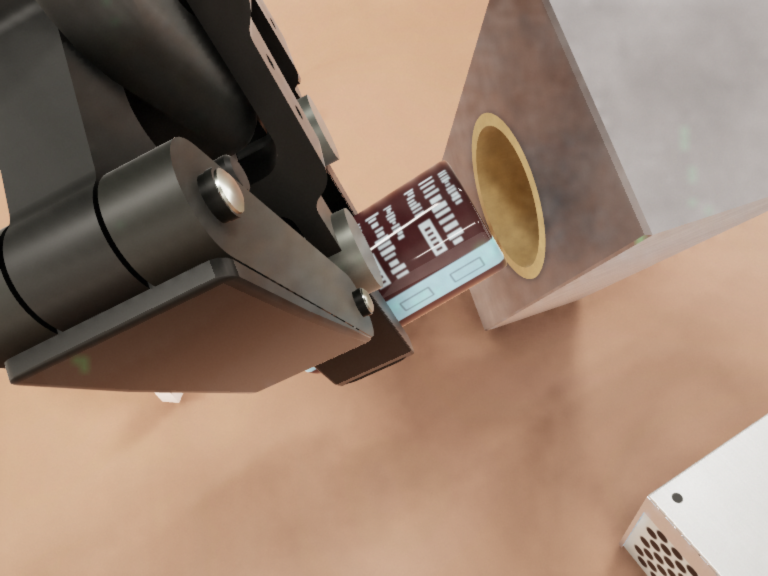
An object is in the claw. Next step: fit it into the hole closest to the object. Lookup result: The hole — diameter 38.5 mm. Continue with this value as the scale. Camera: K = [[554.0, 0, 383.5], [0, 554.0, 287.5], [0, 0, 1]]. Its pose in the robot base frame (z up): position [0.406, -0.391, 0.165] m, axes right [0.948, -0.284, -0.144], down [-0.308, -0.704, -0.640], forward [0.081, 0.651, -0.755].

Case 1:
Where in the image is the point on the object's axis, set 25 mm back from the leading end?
[397, 260]
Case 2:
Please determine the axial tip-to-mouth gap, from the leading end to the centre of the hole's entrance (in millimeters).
8.4 mm
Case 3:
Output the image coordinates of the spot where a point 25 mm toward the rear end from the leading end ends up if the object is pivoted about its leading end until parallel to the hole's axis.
[387, 240]
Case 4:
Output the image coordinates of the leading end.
[477, 211]
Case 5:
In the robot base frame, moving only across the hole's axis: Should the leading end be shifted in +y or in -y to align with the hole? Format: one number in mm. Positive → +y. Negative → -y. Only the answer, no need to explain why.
+1.8
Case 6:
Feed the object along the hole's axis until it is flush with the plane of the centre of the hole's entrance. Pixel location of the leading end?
[507, 202]
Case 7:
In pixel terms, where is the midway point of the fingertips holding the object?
[359, 310]
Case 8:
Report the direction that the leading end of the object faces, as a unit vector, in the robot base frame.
[0.93, -0.02, 0.36]
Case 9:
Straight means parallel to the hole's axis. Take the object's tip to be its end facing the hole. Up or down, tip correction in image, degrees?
Down 14°
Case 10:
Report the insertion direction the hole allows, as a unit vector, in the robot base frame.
[1.00, 0.00, 0.00]
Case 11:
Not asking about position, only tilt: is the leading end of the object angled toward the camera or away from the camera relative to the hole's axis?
Toward
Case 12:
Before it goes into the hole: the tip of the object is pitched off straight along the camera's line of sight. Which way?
Toward the lens
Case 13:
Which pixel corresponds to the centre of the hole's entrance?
[504, 198]
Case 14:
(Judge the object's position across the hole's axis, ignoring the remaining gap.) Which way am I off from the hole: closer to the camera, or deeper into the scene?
Closer to the camera.
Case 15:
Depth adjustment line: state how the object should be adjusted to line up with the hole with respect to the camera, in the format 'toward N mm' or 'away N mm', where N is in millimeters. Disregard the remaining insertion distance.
away 1.4 mm
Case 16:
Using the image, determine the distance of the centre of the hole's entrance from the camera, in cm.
15.2 cm
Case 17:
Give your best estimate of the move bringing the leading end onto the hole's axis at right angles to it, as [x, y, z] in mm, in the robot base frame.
[0.0, 1.8, -0.1]
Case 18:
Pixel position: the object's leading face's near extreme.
[480, 215]
